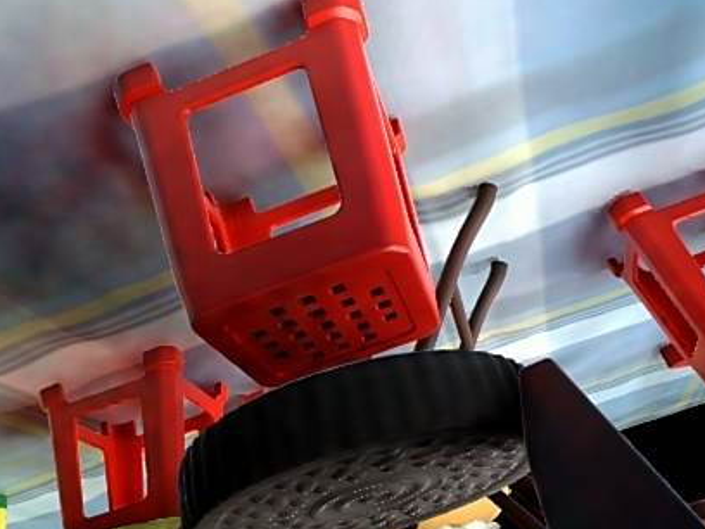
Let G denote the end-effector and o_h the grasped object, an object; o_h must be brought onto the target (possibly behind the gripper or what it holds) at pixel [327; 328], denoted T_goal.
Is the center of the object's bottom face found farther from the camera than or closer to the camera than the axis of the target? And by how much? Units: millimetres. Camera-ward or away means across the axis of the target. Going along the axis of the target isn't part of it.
farther, 5.3 mm
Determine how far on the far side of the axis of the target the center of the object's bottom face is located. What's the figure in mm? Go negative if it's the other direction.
5.3
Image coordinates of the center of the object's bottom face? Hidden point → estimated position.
(358, 431)
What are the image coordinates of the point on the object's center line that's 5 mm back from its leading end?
(368, 471)
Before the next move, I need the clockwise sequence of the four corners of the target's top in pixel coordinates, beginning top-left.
(176, 324), (410, 238), (447, 332), (266, 395)
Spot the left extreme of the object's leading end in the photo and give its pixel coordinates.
(181, 478)
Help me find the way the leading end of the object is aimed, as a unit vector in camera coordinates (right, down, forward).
[-0.22, -0.78, 0.59]
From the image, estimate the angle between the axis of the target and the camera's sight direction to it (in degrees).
64 degrees
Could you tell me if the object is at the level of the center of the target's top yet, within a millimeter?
no
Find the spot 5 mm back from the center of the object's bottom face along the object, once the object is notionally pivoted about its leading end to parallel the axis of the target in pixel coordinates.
(368, 471)
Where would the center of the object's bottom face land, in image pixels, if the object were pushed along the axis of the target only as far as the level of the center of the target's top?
(335, 344)
